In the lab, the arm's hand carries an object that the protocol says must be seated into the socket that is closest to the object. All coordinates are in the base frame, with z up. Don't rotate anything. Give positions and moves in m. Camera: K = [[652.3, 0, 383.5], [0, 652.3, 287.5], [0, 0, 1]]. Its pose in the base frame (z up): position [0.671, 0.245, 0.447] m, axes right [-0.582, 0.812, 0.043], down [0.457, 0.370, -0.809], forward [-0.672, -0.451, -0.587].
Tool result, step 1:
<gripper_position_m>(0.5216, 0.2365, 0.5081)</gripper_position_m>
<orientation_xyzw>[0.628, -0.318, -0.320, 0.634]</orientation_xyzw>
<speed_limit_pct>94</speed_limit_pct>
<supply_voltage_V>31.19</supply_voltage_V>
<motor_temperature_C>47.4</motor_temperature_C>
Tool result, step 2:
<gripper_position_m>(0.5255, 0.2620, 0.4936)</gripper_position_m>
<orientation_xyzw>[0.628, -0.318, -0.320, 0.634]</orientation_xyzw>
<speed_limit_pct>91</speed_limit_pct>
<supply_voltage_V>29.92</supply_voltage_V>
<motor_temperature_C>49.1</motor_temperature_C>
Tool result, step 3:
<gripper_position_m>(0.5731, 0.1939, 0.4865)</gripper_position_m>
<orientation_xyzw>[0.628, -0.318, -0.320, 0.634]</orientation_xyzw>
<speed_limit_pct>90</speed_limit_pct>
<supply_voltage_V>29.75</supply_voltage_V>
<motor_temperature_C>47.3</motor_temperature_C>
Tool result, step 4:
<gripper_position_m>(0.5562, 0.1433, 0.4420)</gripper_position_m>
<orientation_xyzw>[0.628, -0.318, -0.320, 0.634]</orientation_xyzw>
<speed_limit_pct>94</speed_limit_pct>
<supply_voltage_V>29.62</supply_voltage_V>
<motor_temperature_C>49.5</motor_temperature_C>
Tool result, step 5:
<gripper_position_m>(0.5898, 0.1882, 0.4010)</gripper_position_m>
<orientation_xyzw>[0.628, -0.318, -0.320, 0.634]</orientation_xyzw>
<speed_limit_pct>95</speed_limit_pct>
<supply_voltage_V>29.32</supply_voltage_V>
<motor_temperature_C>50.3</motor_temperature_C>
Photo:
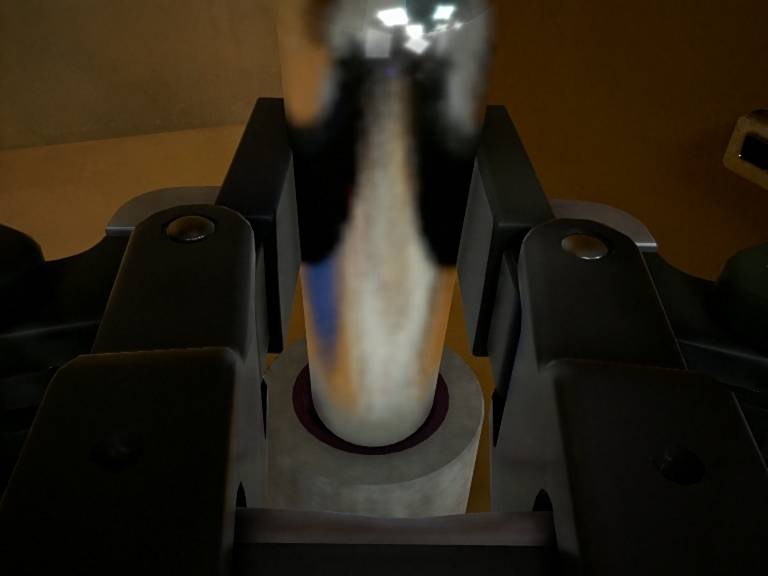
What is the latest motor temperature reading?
50.3 C

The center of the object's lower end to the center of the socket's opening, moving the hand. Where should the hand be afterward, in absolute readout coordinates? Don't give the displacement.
(0.5863, 0.1853, 0.3968)
